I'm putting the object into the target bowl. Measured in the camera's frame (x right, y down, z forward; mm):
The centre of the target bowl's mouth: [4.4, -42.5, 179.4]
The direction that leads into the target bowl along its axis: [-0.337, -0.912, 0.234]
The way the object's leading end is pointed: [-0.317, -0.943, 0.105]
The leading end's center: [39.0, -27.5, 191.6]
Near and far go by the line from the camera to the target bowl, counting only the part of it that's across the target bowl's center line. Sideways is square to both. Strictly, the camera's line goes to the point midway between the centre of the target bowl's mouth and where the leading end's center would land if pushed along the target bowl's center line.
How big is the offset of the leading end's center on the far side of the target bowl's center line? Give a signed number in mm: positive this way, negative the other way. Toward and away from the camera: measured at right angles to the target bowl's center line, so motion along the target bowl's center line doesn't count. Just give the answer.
22.7
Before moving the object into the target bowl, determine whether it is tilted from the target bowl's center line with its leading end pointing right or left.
Right
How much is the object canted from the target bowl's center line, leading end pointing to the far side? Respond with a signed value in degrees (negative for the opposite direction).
-7
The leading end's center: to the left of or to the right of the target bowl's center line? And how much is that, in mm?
Right, 23.5 mm
